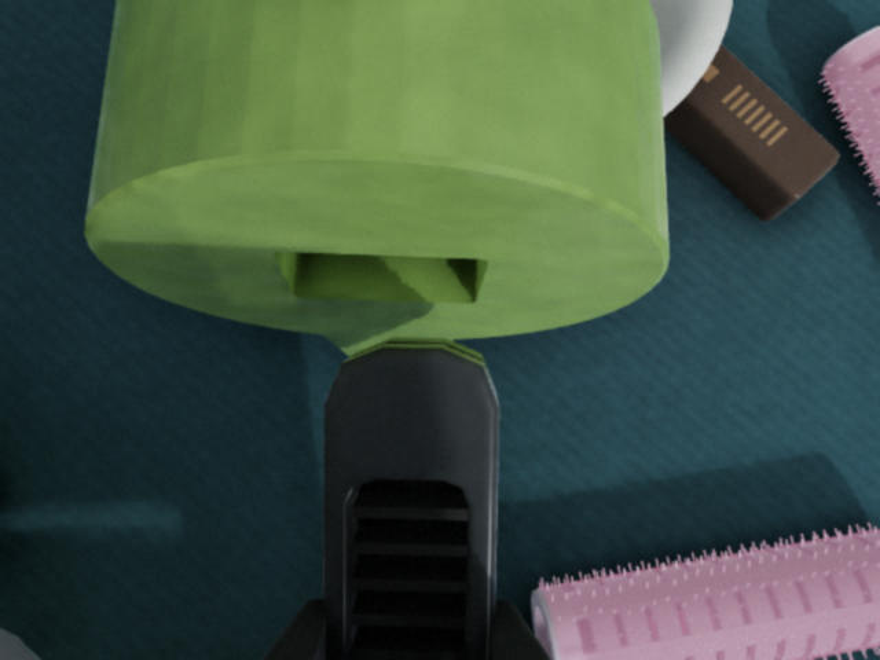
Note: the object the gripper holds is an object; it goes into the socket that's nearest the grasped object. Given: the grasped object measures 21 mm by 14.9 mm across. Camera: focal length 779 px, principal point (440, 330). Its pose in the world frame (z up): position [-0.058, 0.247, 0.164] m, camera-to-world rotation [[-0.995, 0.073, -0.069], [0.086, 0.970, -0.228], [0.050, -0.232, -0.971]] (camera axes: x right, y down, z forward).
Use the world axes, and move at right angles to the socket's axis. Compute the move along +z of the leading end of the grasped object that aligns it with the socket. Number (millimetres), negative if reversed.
-3.5
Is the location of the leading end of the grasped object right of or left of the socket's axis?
right
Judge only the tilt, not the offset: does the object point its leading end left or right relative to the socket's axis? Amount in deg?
left, 2 degrees
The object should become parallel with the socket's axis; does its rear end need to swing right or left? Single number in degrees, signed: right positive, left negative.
-2
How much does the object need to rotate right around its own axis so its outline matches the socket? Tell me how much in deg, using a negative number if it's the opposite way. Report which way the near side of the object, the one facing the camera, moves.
4
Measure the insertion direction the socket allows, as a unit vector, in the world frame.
[-0.11, -0.99, 0.00]
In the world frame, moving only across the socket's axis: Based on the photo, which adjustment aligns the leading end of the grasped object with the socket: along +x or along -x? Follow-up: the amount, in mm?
+x, 4.5 mm
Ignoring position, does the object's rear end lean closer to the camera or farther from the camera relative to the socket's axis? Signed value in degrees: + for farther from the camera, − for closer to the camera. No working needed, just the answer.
18
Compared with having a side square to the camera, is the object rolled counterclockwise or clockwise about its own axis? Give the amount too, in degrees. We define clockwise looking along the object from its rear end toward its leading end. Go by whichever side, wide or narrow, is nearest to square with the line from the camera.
counterclockwise, 4 degrees
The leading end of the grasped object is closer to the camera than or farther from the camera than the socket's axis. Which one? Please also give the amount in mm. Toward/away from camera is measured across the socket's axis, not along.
closer, 3.5 mm
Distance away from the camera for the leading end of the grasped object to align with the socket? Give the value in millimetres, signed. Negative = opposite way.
3.5
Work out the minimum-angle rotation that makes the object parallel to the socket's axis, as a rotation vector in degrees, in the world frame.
[18, -2, -1]
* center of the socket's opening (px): (383, 280)
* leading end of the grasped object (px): (415, 342)
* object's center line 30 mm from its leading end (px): (412, 571)
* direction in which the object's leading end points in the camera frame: [0.02, -1.00, -0.08]
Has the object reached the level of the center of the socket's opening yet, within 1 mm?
no
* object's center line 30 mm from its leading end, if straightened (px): (407, 590)
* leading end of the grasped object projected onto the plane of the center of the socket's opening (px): (418, 273)
